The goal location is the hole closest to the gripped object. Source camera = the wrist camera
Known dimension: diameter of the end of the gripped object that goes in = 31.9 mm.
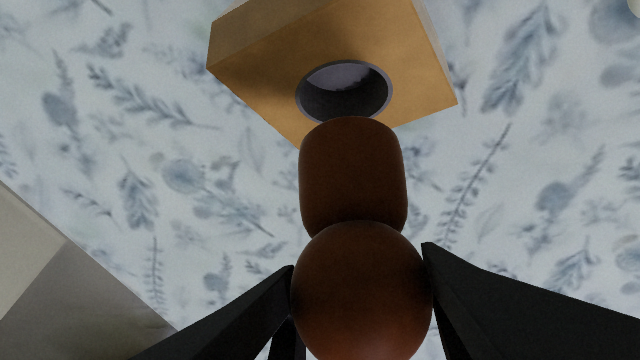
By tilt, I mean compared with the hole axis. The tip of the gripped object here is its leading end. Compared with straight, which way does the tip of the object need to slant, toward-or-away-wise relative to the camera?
Toward the camera

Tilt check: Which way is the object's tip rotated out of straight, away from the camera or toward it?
The tip is rotated 2° away from the camera.

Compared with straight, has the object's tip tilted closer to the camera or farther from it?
Farther from the camera.

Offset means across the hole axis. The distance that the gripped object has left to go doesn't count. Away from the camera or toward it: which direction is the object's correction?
Away from the camera.

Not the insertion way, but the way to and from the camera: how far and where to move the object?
10.8 mm farther from the camera

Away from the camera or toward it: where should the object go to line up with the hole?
Away from it
